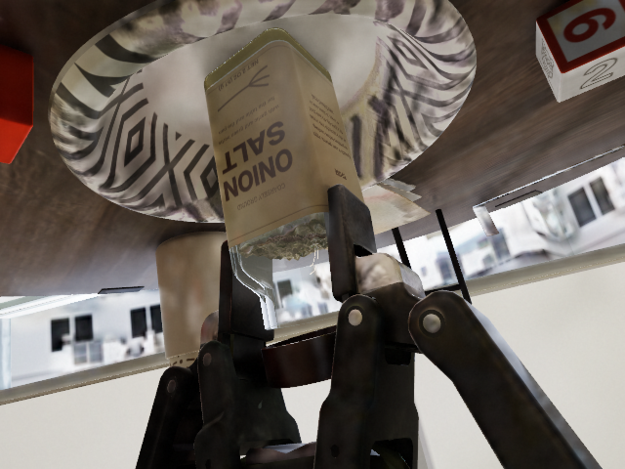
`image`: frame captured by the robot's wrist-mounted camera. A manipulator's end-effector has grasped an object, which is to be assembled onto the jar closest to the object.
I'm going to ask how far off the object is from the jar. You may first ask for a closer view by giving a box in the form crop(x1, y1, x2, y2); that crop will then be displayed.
crop(210, 240, 410, 440)
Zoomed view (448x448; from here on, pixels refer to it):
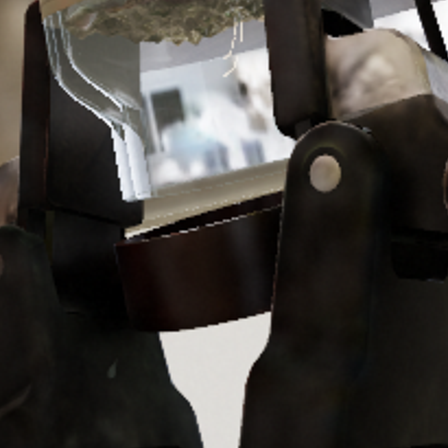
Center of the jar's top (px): x=246, y=174
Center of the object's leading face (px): x=251, y=205
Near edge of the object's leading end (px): x=253, y=213
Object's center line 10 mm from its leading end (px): x=268, y=270
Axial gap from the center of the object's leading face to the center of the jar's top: 4.7 mm
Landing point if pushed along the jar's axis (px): x=245, y=175
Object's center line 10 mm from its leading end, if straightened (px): x=265, y=271

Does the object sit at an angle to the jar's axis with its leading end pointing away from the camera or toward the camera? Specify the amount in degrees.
Toward, 4°

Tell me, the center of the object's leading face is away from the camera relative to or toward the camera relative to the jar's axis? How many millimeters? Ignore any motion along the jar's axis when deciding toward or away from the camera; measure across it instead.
Hard to tell from this view: somewhere between 8.0 mm toward and 19.0 mm away. I'd look again from closer, or from another side.

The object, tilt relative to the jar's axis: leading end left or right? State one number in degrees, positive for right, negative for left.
-3
